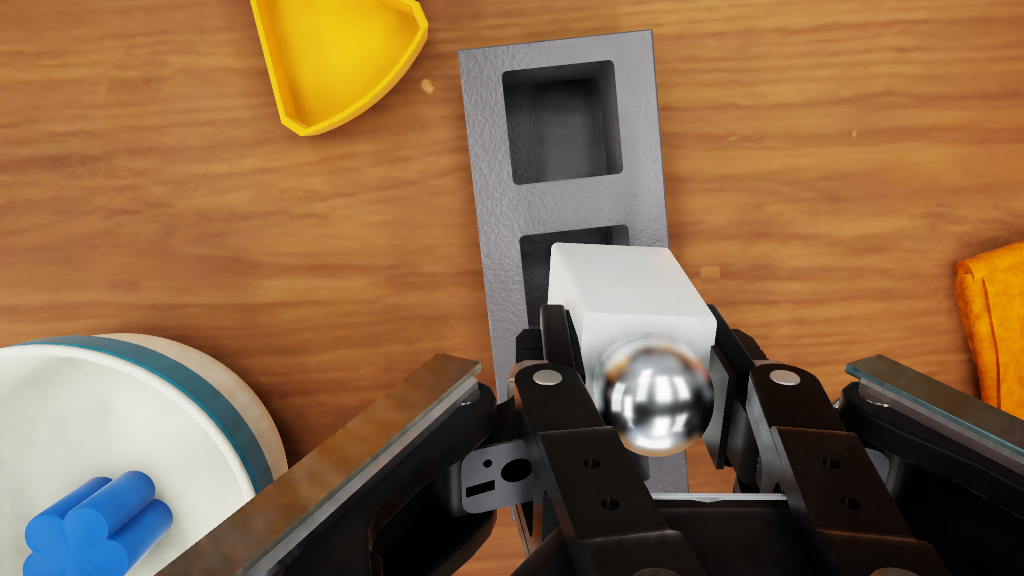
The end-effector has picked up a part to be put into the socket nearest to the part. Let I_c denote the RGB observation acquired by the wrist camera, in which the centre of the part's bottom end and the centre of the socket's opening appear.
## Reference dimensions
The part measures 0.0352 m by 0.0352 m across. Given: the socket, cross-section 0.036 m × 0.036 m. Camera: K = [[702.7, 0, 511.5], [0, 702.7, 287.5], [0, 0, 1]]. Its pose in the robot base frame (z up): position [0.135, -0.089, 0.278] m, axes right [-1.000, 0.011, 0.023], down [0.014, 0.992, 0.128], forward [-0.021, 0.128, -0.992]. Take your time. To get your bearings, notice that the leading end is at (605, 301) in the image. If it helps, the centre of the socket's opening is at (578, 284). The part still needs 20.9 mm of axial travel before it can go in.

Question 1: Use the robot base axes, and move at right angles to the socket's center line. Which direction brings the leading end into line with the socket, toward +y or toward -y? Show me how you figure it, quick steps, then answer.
Move to the right ≈ -5.8 mm, along [-1.00, 0.01, 0.00]
Move toward the bottom of the picture ≈ -2.8 mm, along [0.01, 1.00, 0.00]
y: -5.8 × 0.01 + -2.8 × 1.0 = -2.9 mm
Answer: -y
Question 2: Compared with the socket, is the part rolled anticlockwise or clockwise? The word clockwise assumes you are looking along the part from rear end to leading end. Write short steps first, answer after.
Across its leading end, its midline runs from (547, 299) to (663, 304)
Matched to the socket, that would run from (547, 307) to (664, 295)
So it's rolled about 9° clockwise
Answer: clockwise
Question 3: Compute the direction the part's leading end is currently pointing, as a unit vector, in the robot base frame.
[-0.01, -0.13, -0.99]
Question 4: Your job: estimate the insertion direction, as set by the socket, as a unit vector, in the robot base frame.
[0.00, 0.00, -1.00]
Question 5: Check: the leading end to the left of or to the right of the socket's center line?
right
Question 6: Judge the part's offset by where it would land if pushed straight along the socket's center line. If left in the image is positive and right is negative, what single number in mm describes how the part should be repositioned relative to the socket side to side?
+5.8 mm
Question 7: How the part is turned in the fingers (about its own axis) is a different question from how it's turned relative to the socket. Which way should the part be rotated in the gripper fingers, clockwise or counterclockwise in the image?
Counterclockwise
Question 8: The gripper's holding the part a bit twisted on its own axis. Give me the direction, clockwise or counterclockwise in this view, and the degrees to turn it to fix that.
Counterclockwise, 3°
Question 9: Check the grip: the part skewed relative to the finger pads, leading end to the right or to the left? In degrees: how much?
0°
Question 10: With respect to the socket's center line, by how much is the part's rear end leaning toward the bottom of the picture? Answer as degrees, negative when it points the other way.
7
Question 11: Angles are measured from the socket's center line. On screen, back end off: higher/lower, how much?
Lower, 7°
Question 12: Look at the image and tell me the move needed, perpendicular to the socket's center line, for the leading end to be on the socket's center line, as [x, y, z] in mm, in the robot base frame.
[5.8, -2.8, 0.0]
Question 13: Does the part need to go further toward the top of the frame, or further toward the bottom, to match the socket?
Further toward the top
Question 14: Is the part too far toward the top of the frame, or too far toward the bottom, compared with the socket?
Too far toward the bottom
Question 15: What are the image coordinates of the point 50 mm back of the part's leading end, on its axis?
(635, 360)
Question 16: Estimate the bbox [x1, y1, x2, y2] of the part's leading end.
[544, 241, 670, 359]
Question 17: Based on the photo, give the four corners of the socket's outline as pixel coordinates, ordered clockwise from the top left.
(518, 235), (628, 223), (637, 331), (530, 343)
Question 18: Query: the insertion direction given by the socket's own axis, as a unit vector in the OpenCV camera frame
[-0.02, -0.13, 0.99]
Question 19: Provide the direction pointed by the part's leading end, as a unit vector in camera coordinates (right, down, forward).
[-0.01, -0.26, 0.97]
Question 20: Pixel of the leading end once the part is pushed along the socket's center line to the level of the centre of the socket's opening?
(596, 292)
